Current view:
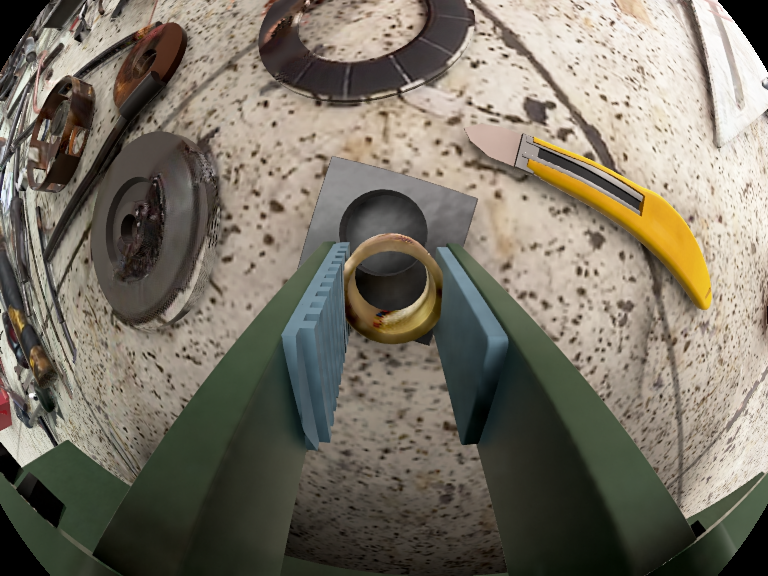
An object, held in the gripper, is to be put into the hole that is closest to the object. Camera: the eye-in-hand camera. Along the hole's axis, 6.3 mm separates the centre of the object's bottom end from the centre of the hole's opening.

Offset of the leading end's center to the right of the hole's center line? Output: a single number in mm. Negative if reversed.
3.0
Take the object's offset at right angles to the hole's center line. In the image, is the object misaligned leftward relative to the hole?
No
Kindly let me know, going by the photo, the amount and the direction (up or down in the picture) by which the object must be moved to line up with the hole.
Up, 13.3 mm
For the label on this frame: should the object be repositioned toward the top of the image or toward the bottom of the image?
Top
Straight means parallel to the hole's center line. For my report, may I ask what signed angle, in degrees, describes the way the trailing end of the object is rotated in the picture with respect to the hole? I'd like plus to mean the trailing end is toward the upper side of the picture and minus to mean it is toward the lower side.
-8°
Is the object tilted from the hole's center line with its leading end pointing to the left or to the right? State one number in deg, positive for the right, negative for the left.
-5
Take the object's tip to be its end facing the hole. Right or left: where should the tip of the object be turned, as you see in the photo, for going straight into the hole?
right
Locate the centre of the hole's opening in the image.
[382, 232]
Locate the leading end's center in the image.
[390, 277]
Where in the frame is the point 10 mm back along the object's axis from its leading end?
[391, 286]
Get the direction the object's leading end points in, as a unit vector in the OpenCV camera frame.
[0.01, -0.26, 0.97]
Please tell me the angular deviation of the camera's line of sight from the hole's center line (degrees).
6
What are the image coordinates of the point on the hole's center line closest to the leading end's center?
[380, 231]
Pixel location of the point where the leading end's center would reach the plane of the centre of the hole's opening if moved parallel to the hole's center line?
[392, 275]
